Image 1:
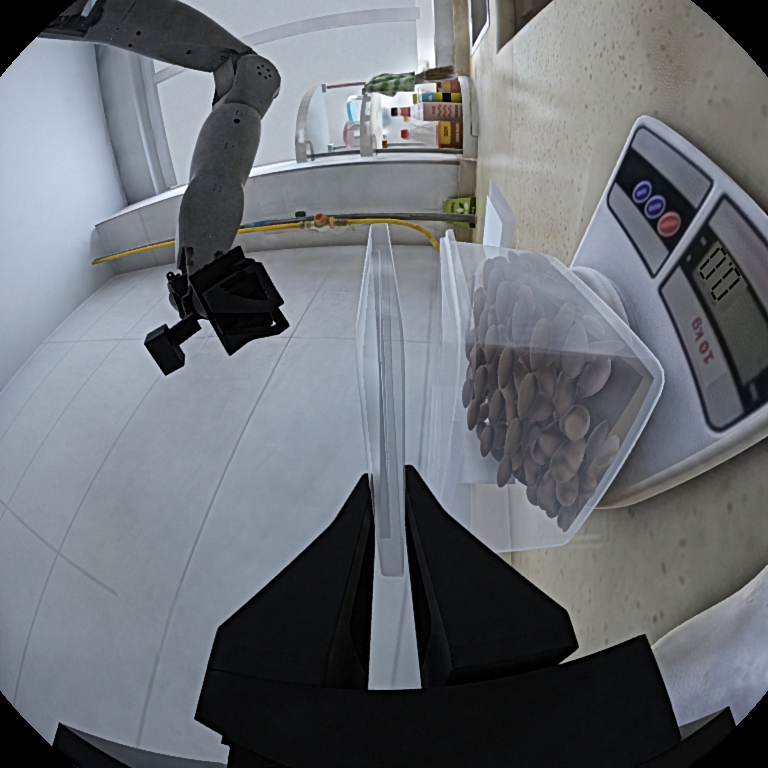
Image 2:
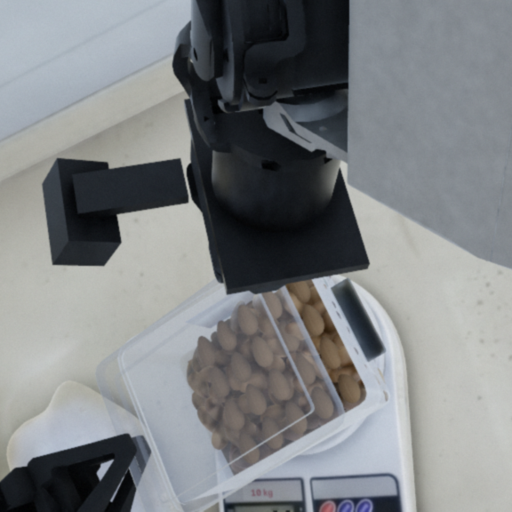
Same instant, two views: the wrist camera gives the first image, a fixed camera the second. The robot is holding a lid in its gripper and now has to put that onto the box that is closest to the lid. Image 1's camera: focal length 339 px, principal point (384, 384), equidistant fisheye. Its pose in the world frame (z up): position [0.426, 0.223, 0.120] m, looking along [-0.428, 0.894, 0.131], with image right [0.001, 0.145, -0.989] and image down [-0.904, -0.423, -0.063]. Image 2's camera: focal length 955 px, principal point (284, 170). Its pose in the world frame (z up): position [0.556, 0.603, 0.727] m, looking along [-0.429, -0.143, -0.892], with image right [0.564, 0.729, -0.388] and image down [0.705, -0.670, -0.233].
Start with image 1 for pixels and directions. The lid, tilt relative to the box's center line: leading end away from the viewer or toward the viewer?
Away
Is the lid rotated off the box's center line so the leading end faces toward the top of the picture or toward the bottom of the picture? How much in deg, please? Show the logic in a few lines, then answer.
Leading end at (395, 372)
10 mm back along its center line: (375, 373)
If it were straight, that would be at (375, 371)
The difference has a component of 2.0 px toward the bottom of the picture
At about 1.98 px/mm, that's 2.0 / 1.98 = 1.0 mm
Its rear end leans asin(1.0 / 10) = 6° that way, so its leading end points toward the top of the picture
Final answer: 6° up
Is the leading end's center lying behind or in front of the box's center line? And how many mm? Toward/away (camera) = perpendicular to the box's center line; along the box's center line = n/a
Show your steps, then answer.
Image 1: leading end at (395, 372), box at (436, 375)
Image 2: leading end at (214, 392), box at (237, 374)
Let g be the gap along the axis, d the offset away from image 1's camera, and s the offset downward in image 1
s ≈ 0.0 mm
In image 1 it looks 20.8 mm out along the axis: 1.0 g + 0.02 d = 20.8
In image 2 it looks 12.8 mm across the axis (down is positive): -0.92 d - 0.39 s = 12.8
Solving: g = 21.1 mm, d = -13.9 mm
Final answer: 13.9 mm in front
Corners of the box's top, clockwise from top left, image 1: (440, 233), (446, 354), (420, 565), (433, 381)
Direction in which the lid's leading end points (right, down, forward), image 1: [1.00, -0.04, -0.01]
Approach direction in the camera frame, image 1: [0.99, 0.06, -0.13]
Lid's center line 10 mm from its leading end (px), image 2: (206, 392)
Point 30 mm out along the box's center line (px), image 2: (218, 372)
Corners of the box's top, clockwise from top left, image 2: (116, 352), (295, 241), (374, 399), (178, 510)
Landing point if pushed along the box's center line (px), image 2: (228, 392)
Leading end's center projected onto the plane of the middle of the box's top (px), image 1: (437, 375)
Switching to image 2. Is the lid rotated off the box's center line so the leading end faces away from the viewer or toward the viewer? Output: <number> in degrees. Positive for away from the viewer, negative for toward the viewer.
-8
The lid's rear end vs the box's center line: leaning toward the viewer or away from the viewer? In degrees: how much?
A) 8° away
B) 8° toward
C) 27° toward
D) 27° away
A
